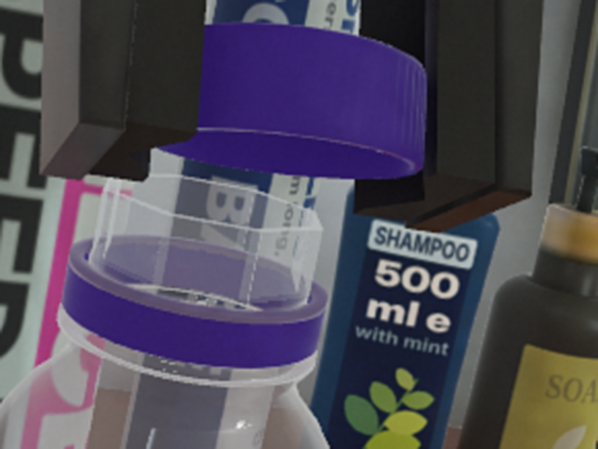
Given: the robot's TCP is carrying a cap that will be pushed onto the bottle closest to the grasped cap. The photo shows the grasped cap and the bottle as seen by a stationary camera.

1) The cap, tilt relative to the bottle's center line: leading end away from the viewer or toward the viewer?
toward
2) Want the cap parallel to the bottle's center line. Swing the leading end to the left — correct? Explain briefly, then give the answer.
Leading end at [282, 156]
10 mm back along its center line: [291, 72]
If it were straight, that would be at [299, 72]
The difference has a component of 6.9 px to the left
At about 8.57 px/mm, that's 6.9 / 8.57 = 0.8 mm
Its rear end leans asin(0.8 / 10) = 5° that way, so its leading end points to the right
Answer: yes
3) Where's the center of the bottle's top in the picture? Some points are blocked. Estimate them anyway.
[213, 200]
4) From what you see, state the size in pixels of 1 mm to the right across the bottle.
8.5
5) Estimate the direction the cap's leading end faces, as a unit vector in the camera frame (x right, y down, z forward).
[-0.11, 0.99, -0.13]
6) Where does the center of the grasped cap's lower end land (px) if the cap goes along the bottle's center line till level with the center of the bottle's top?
[270, 212]
